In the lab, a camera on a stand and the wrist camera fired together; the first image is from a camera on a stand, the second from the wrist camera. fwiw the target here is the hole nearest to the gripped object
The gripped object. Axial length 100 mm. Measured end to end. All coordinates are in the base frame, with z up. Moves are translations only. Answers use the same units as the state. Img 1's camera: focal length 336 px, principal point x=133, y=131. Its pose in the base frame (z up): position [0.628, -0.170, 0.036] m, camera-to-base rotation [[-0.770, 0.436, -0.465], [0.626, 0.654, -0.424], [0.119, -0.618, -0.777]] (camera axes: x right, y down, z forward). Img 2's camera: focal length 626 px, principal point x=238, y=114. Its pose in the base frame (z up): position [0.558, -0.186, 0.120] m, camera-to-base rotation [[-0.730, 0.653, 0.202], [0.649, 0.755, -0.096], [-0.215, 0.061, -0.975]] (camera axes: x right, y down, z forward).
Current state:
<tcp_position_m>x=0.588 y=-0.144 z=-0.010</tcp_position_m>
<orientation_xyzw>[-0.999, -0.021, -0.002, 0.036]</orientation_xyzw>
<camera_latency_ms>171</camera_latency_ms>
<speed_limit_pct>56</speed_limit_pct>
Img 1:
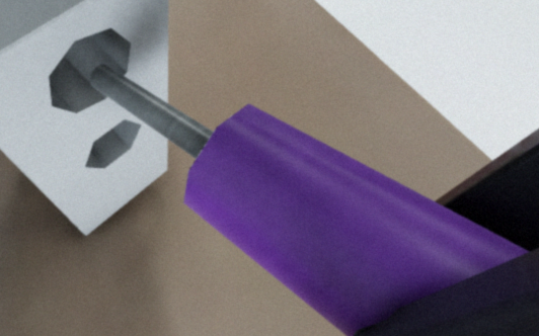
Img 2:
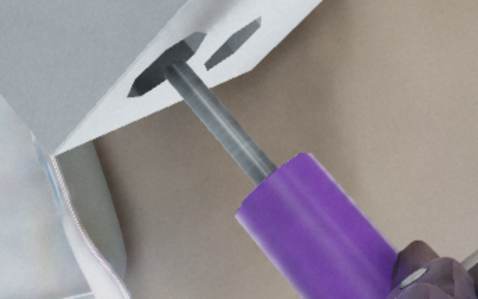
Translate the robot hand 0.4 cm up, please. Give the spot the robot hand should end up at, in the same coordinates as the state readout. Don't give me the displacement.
x=0.588 y=-0.144 z=-0.006
